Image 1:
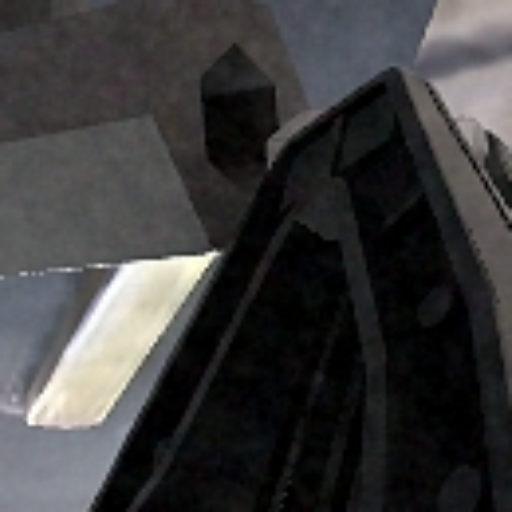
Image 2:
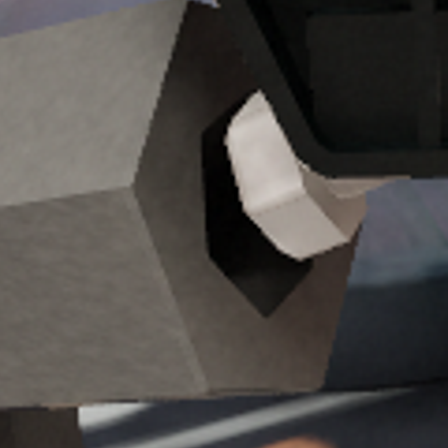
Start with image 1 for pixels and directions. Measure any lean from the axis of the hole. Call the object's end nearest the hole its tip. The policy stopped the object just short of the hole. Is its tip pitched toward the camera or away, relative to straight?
Its tip is pitched away from the camera.
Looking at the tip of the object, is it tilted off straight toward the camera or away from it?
Away
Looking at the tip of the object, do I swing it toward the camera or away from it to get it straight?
Toward
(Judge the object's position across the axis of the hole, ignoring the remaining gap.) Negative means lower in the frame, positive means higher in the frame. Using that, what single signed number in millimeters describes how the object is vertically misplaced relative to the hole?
-5.1 mm
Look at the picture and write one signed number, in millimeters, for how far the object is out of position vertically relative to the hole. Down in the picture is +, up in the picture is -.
+5.1 mm
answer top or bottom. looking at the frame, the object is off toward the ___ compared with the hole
bottom
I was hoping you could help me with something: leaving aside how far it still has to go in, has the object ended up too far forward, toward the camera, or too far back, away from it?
back
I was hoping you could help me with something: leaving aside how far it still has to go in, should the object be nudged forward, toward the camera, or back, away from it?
forward
